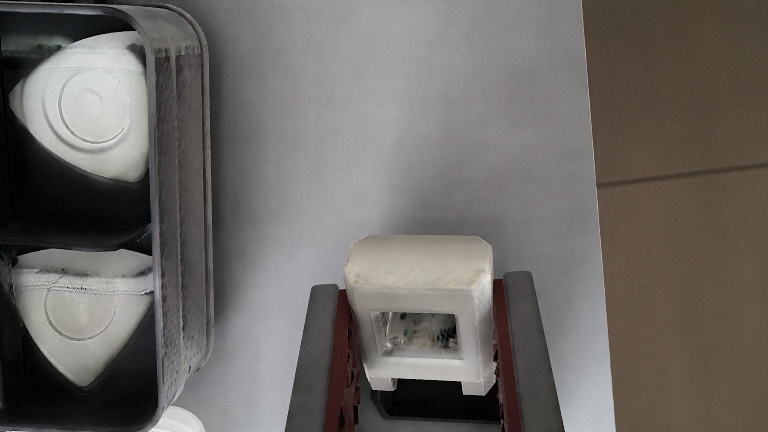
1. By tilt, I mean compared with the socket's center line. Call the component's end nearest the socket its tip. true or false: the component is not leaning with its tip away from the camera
true
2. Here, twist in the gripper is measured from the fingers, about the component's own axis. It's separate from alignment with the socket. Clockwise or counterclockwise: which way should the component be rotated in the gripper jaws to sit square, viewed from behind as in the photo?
Counterclockwise
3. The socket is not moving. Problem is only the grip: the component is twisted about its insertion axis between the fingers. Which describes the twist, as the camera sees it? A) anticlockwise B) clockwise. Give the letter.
B
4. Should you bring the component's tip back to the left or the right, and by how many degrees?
The left, 7.6°
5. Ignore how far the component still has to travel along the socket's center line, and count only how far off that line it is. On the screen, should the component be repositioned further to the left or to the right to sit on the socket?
It should be repositioned further to the right.
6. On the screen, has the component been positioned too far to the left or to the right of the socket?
It has been positioned too far to the left.
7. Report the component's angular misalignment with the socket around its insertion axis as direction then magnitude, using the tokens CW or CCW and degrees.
CW 5.9
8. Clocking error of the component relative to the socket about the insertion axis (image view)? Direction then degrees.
CW 5.9 deg
